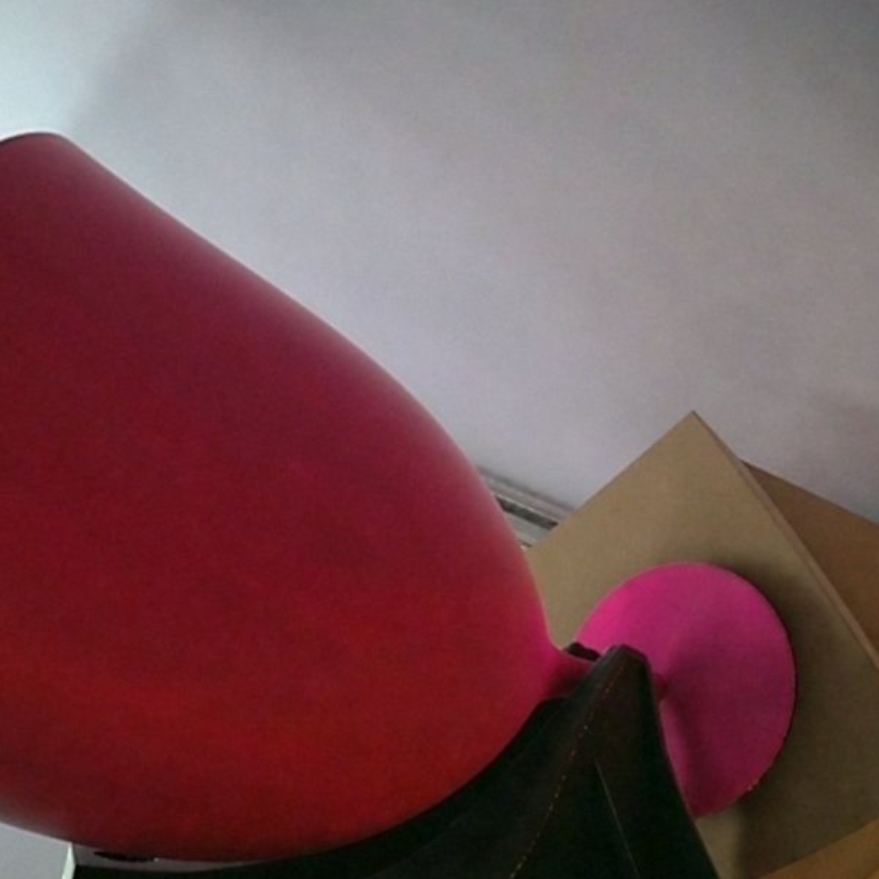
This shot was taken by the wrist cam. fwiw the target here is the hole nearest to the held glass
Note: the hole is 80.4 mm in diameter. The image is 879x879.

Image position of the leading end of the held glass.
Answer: [666, 690]

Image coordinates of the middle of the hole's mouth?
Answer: [668, 693]

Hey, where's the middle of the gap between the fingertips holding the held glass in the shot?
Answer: [585, 646]

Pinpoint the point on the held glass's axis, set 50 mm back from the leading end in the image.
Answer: [548, 672]

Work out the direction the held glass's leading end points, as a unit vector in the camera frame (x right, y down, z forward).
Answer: [0.68, 0.43, 0.59]

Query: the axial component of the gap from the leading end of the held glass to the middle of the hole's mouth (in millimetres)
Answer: 10 mm

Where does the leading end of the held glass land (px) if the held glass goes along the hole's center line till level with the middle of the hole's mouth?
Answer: [683, 693]

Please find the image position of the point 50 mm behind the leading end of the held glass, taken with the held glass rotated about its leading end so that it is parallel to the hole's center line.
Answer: [552, 668]

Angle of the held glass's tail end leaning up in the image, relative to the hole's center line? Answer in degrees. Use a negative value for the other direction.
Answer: -1

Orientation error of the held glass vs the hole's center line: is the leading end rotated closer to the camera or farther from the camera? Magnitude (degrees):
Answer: closer, 1 degree

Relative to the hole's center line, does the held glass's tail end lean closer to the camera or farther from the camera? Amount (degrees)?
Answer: farther, 1 degree

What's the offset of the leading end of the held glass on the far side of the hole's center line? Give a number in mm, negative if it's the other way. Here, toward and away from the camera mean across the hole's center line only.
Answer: -5
